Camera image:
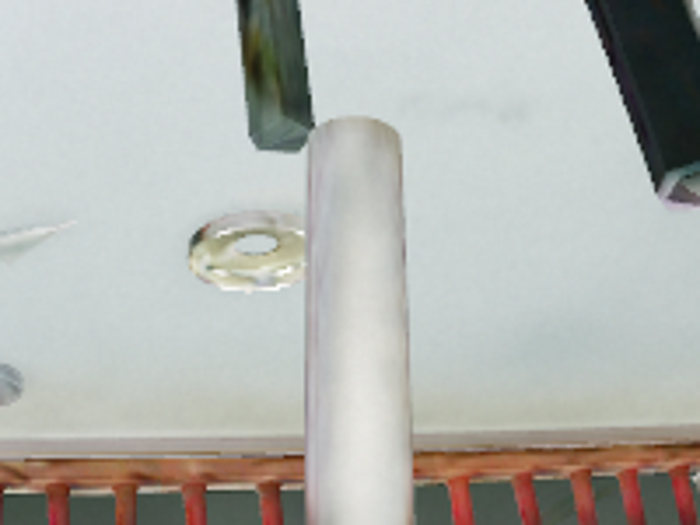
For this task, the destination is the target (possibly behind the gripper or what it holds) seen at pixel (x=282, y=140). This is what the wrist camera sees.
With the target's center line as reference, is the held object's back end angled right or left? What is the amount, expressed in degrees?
5° left
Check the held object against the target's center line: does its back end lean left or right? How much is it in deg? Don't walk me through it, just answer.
5° left
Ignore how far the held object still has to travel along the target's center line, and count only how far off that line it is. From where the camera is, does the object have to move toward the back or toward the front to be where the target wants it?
back
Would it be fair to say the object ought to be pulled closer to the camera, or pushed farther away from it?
pushed
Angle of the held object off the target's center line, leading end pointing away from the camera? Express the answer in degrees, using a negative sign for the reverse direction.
-1
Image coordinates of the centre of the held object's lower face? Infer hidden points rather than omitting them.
(353, 142)
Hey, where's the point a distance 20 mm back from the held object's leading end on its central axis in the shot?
(356, 280)
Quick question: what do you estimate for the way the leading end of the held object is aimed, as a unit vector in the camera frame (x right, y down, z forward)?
[0.00, -0.93, 0.35]
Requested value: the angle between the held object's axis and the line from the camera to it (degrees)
57
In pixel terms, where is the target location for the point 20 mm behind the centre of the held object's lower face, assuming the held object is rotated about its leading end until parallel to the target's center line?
(369, 279)
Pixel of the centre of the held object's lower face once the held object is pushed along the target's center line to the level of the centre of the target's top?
(352, 126)
